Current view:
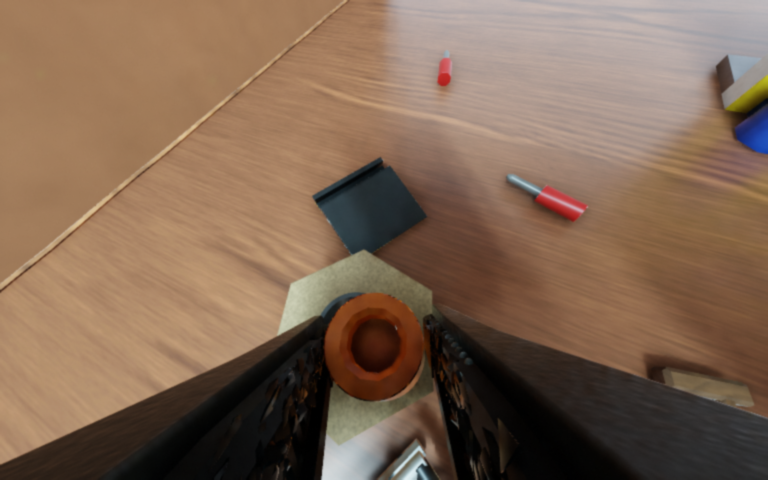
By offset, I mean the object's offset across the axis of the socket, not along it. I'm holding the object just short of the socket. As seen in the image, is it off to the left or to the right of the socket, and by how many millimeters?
To the right, 15 mm
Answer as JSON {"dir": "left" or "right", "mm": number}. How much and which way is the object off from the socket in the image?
{"dir": "right", "mm": 15}
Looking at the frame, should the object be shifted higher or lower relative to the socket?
Higher
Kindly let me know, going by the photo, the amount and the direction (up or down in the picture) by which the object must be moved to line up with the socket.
Up, 9 mm
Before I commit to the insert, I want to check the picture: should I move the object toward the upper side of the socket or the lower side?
Move it toward the upper side in the picture.
